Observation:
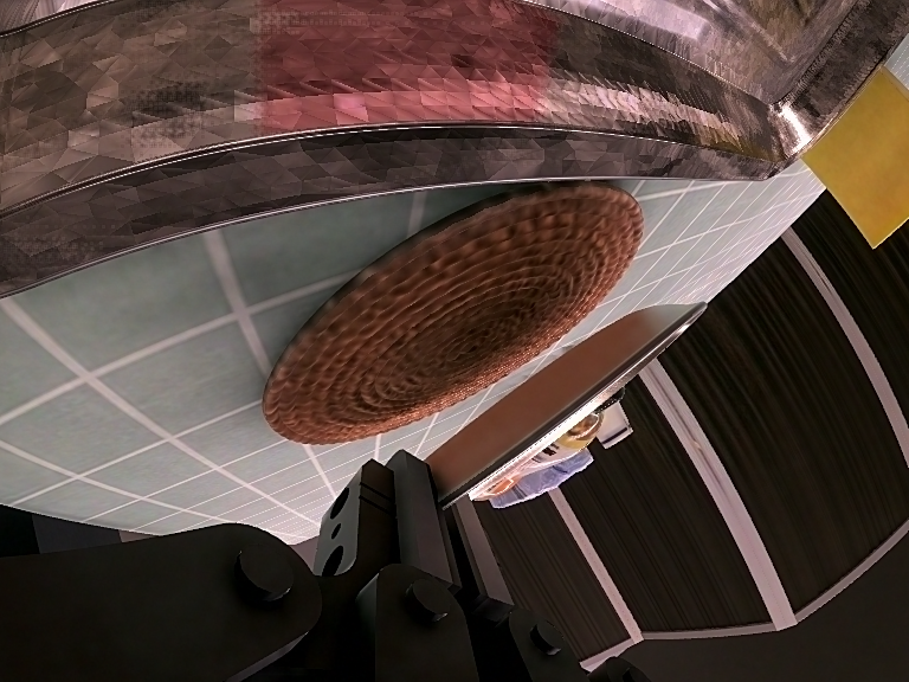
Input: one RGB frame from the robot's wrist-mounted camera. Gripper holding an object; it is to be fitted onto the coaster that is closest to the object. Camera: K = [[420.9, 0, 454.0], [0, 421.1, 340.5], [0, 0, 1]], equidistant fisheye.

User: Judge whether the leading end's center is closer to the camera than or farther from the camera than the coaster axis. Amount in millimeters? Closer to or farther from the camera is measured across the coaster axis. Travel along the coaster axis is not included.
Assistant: 14 mm closer
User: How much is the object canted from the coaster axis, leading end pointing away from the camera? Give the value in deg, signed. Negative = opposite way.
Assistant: 1
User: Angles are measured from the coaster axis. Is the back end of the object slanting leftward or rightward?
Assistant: It slants rightward.
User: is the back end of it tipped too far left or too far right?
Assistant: right
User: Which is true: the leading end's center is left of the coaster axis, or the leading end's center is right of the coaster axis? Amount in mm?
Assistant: 2 mm left
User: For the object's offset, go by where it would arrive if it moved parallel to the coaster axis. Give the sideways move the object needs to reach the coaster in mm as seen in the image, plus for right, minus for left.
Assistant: +2 mm
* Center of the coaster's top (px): (475, 347)
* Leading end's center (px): (512, 421)
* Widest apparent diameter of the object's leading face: 344 px
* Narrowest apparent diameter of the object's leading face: 44 px
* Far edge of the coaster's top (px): (496, 383)
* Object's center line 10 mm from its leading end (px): (530, 445)
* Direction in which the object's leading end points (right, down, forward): [-0.57, -0.75, 0.34]
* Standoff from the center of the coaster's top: 32 mm
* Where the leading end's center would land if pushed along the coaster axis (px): (465, 339)
